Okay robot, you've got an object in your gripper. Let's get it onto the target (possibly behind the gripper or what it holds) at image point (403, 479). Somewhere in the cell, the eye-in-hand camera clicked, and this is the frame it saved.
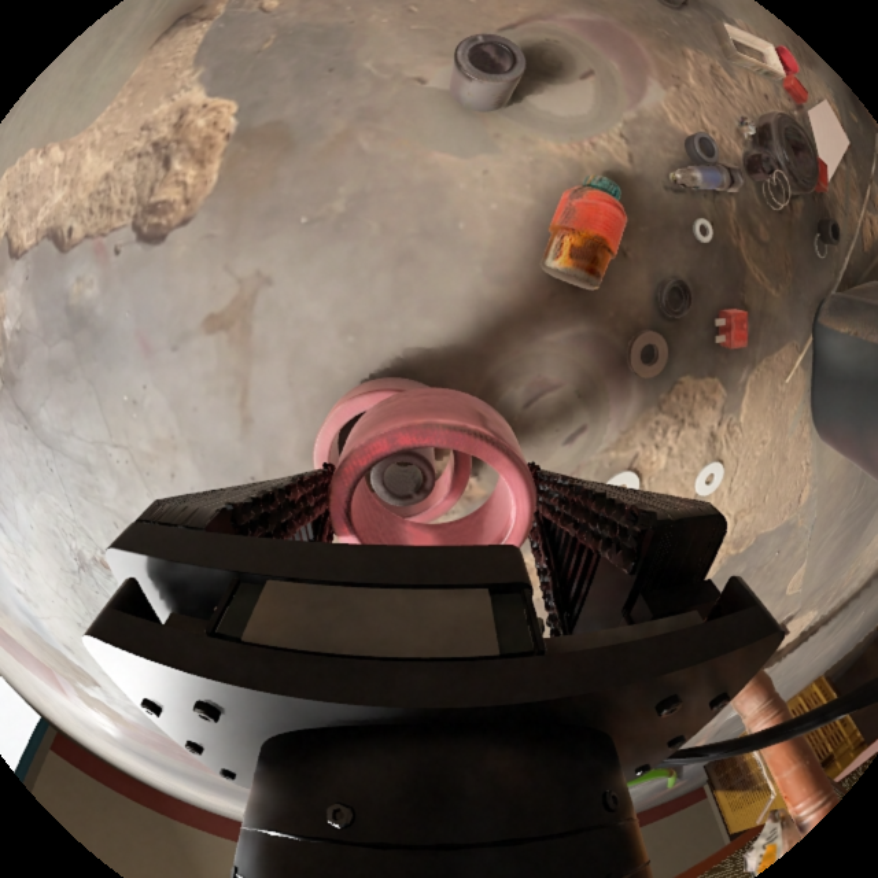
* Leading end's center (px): (431, 471)
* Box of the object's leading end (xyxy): [343, 386, 520, 536]
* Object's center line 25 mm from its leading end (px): (432, 512)
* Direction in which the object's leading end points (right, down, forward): [-0.02, -0.48, 0.88]
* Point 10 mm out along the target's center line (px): (402, 492)
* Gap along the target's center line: 9.7 mm
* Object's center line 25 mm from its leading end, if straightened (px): (434, 507)
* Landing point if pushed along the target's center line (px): (431, 459)
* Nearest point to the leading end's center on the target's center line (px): (402, 491)

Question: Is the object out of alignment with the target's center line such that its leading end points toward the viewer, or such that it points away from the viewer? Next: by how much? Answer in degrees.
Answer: Toward, 5°

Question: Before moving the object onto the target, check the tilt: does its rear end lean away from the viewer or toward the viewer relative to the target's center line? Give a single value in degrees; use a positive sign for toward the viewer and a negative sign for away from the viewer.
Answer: -5

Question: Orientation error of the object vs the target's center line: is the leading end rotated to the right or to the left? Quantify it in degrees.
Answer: Right, 1°

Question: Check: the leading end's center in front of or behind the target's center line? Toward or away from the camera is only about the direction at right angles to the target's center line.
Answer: In front

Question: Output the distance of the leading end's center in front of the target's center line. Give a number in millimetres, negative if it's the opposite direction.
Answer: 9.8
